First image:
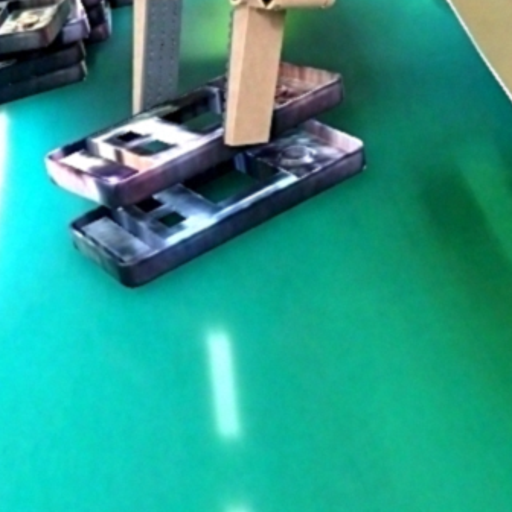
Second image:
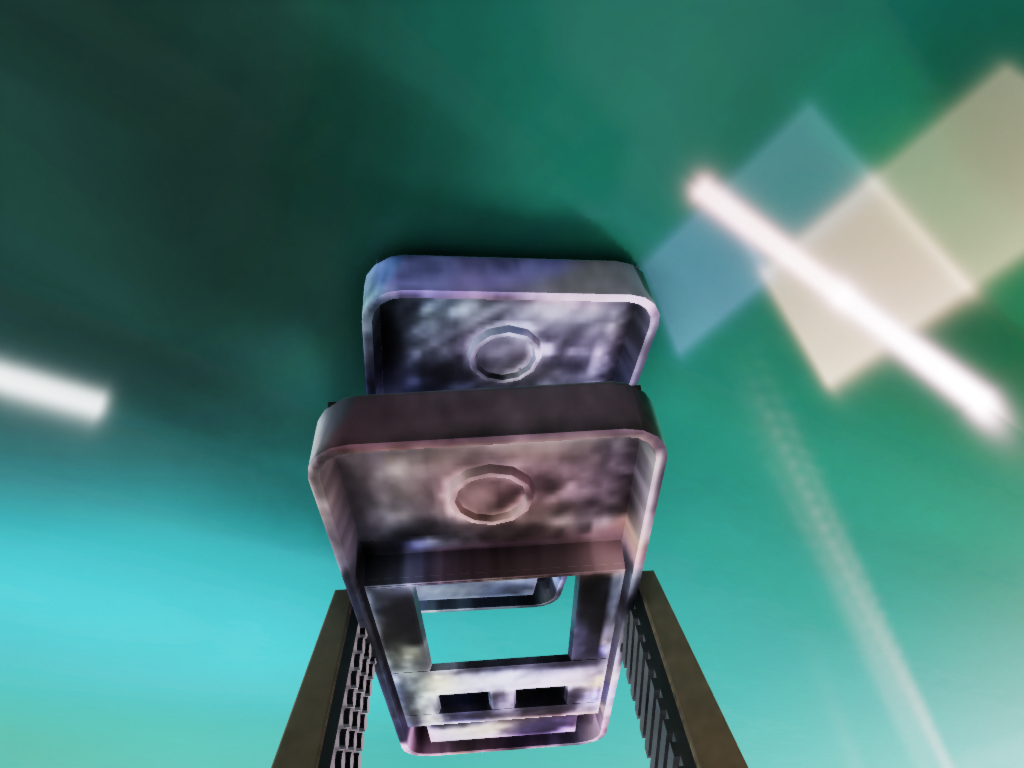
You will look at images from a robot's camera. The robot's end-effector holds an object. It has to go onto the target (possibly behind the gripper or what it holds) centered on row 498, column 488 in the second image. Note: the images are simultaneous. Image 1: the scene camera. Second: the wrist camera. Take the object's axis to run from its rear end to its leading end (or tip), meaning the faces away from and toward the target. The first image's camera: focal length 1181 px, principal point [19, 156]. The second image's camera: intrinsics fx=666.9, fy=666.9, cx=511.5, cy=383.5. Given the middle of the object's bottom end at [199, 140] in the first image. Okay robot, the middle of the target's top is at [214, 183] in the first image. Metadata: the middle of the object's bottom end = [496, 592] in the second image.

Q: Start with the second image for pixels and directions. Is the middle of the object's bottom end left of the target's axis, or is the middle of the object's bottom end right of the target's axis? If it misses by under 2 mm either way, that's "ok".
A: ok

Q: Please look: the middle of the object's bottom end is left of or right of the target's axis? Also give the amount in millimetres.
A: Left, 0.3 mm

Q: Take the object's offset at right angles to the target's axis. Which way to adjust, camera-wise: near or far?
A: Near.

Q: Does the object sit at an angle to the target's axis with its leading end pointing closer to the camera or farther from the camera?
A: Farther

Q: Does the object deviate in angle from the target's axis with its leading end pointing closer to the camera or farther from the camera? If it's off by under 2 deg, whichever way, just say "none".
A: Farther

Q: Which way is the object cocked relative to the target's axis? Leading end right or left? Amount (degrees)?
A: Right, 2 deg

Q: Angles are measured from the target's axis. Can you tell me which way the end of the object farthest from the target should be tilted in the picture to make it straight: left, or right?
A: Right

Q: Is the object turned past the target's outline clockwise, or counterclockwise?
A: counterclockwise

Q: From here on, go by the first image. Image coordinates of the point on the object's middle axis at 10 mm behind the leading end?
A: [195, 119]

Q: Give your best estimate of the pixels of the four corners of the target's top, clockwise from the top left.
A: [61, 223], [292, 109], [371, 142], [123, 270]

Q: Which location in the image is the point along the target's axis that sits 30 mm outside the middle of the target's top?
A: [201, 124]

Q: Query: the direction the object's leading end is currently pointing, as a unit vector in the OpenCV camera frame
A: [0.22, 0.91, 0.36]

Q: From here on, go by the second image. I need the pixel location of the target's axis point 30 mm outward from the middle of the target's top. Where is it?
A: [500, 615]

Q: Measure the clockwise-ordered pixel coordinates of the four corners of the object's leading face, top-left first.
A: [312, 393], [654, 374], [596, 699], [408, 713]

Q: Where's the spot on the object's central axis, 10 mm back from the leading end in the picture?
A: [498, 634]

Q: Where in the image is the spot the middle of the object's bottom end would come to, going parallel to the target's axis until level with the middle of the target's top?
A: [488, 504]

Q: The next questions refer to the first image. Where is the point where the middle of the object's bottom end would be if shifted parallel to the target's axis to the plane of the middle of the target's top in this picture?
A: [209, 186]
